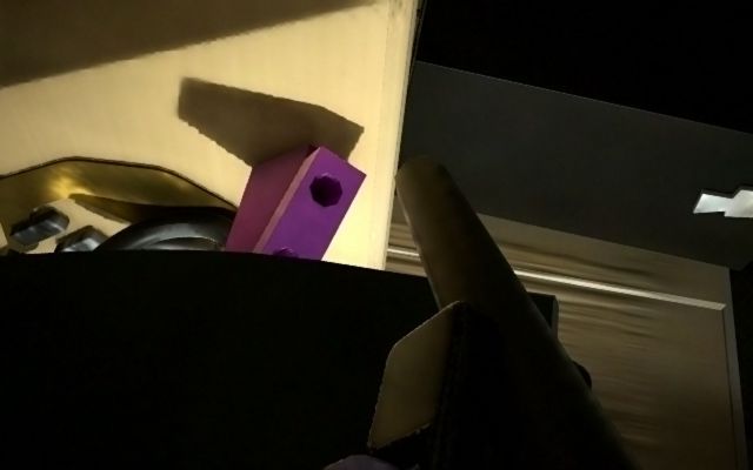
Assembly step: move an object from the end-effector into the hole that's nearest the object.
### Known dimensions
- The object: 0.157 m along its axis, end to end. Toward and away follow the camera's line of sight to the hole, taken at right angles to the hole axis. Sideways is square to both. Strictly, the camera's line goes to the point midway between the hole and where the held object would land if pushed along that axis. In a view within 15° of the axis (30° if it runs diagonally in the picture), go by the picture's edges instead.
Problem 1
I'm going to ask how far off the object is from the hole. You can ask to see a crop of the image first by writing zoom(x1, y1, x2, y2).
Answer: zoom(170, 0, 600, 430)
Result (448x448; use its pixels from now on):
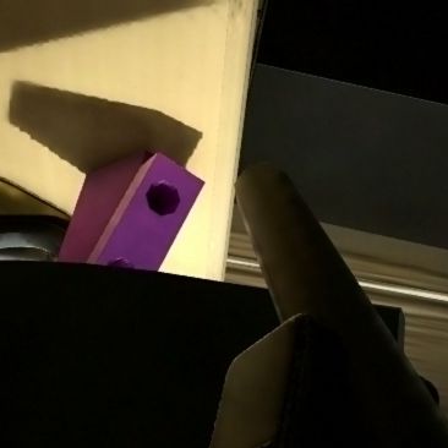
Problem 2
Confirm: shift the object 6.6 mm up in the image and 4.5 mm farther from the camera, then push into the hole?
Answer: No. That move goes the wrong way. Swing the object's tail end 19° up in the image and 28° farther from the camera, pivoting on its leading end. Shift the object 6.6 mm down in the image and 4.5 mm farther from the camera. Then guide it straight in.
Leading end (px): (261, 187)
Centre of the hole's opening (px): (120, 276)
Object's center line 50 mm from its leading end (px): (296, 257)
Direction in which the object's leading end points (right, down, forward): [-0.08, -0.34, 0.94]
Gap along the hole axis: 167.4 mm
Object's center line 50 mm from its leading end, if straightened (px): (367, 133)
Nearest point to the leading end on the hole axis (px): (285, 204)
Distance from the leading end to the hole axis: 8.0 mm
